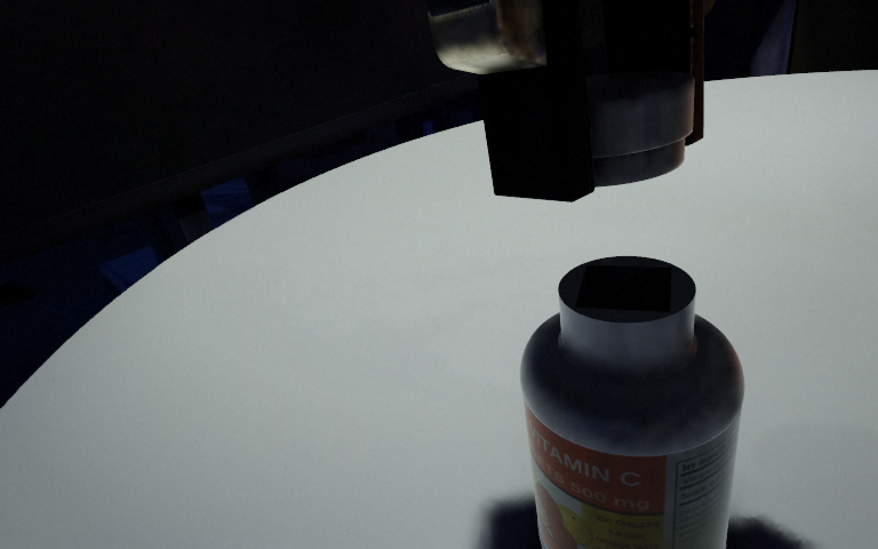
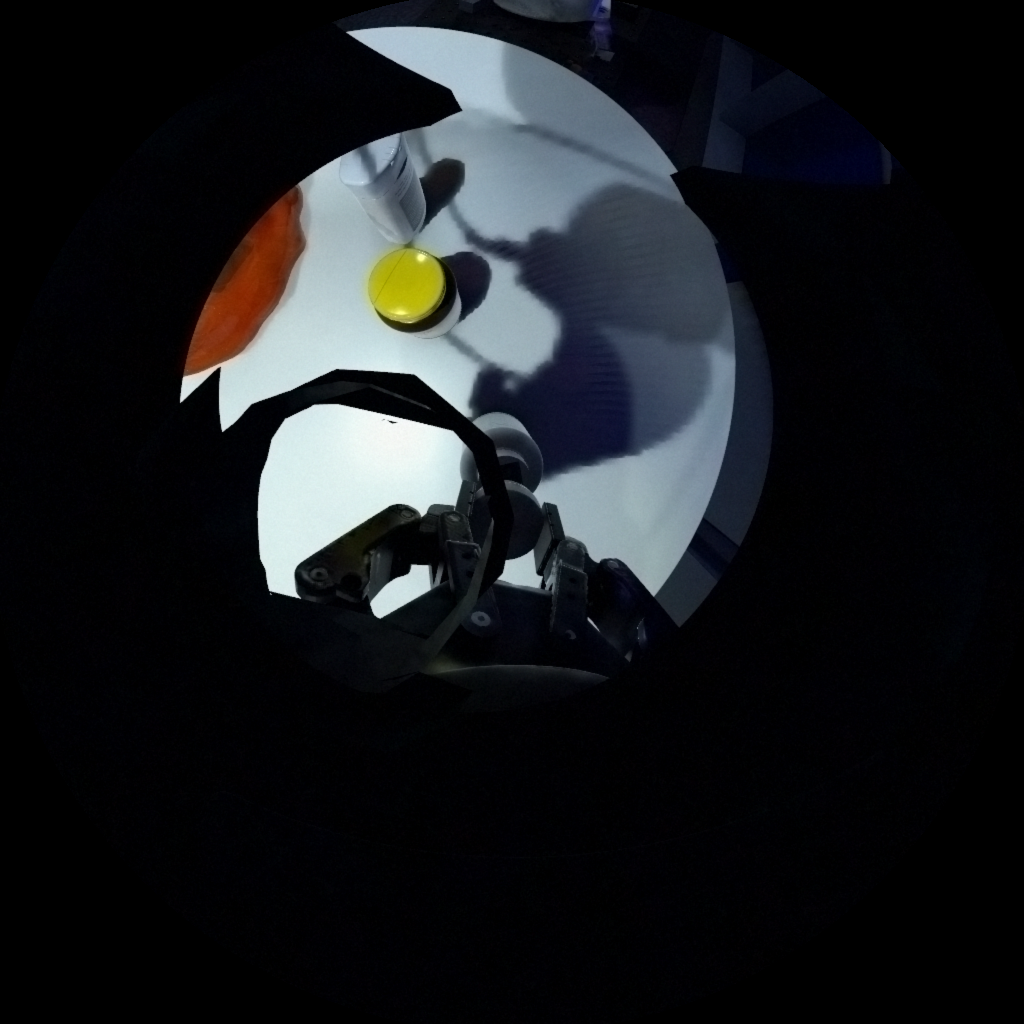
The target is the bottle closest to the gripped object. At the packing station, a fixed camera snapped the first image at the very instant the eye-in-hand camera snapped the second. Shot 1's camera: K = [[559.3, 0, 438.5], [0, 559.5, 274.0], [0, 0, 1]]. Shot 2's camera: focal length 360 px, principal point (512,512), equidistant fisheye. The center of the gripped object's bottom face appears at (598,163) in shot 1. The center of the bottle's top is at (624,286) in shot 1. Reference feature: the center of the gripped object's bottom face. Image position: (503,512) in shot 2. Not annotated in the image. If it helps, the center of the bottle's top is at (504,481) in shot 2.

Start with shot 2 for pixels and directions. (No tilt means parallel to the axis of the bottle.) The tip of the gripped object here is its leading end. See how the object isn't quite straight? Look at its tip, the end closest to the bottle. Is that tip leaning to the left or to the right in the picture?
Right
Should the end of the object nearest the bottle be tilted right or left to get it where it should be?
left
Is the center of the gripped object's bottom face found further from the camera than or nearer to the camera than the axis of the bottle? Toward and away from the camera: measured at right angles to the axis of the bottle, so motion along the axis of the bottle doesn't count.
Further
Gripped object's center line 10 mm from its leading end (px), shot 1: (597,118)
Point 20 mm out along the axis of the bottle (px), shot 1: (623,210)
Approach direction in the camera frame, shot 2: [-0.10, -0.41, 0.90]
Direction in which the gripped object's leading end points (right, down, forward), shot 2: [-0.04, -0.43, 0.90]
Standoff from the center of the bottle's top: 30.1 mm
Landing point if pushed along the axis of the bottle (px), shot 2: (499,491)
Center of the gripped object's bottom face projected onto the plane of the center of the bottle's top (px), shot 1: (602,276)
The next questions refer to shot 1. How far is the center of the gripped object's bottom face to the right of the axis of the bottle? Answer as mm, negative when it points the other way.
-5.3
